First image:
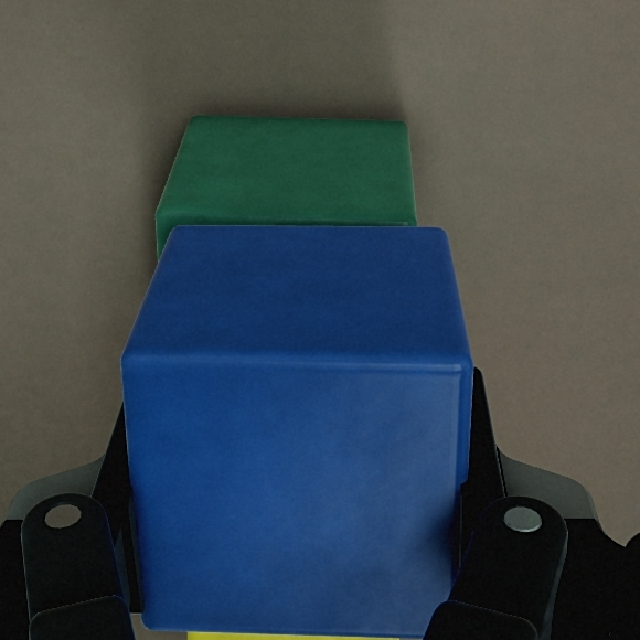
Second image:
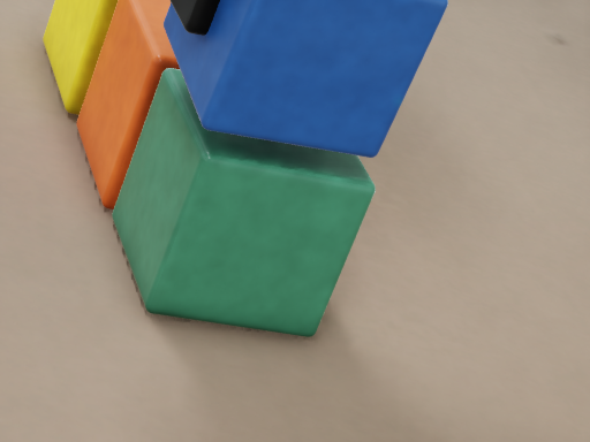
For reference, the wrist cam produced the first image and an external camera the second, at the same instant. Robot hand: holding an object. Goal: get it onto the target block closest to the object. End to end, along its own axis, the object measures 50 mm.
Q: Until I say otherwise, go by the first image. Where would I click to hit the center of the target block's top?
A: (284, 327)

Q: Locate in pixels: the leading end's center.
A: (309, 345)

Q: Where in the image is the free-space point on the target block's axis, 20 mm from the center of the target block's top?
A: (276, 387)

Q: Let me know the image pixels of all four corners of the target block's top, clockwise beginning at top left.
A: (153, 211), (417, 219), (403, 433), (165, 422)

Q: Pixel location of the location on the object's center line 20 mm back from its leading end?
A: (304, 400)

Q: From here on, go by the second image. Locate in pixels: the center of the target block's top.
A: (269, 124)

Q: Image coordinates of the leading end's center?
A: (266, 92)

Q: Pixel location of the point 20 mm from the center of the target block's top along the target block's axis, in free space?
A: (294, 59)

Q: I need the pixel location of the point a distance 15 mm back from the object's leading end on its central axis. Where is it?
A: (287, 45)

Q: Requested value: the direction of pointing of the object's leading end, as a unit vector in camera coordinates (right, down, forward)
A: [-0.36, 0.78, 0.51]

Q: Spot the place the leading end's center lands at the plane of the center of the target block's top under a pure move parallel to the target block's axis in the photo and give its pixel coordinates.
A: (254, 126)

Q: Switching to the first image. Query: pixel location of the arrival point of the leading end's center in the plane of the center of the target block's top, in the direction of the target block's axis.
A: (311, 315)

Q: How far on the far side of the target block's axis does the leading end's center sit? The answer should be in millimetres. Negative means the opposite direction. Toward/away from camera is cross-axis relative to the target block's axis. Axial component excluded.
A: -3.3

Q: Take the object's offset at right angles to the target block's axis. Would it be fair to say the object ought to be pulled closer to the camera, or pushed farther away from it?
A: pushed

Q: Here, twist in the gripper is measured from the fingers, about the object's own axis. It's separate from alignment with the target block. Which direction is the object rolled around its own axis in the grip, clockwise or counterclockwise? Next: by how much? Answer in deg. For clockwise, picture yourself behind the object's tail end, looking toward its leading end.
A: 1.4° clockwise

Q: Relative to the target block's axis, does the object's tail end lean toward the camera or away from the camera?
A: Toward

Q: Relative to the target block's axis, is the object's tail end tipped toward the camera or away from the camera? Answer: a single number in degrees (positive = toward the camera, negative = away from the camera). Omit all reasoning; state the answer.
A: 5.4

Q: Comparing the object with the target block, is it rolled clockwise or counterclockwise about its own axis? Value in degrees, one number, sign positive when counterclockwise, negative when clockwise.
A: 1.4
